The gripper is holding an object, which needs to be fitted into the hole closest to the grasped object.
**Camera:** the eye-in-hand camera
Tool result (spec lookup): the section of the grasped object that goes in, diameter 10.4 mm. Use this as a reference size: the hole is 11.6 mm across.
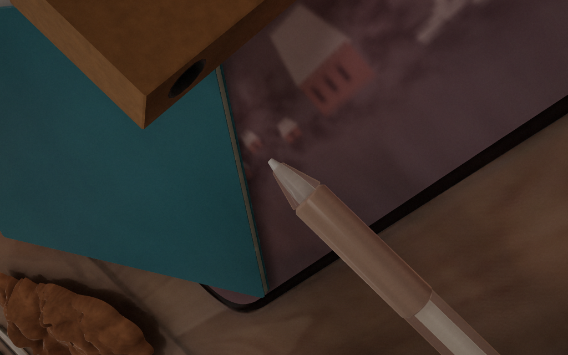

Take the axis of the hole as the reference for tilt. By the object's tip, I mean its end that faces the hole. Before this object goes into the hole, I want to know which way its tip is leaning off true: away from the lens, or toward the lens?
Away from the lens
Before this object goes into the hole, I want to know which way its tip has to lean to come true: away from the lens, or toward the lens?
Toward the lens
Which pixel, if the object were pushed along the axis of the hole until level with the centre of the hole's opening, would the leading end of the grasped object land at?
[188, 81]
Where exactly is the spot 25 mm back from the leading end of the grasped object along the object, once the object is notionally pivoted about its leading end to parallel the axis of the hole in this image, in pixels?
[340, 228]
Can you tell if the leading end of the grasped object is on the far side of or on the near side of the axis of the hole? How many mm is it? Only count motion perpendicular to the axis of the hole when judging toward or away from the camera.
2.9 mm to the far side
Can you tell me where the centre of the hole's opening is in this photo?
[187, 78]
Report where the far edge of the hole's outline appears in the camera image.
[191, 82]
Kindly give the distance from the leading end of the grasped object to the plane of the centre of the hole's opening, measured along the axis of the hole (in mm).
28.5
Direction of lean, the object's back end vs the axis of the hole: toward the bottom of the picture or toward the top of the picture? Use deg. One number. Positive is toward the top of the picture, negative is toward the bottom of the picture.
0
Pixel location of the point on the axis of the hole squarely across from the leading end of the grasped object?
[270, 159]
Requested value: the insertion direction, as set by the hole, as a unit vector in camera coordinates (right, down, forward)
[-0.72, -0.70, -0.03]
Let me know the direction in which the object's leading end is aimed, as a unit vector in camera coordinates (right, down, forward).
[-0.72, -0.69, 0.08]
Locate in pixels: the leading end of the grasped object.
[269, 160]
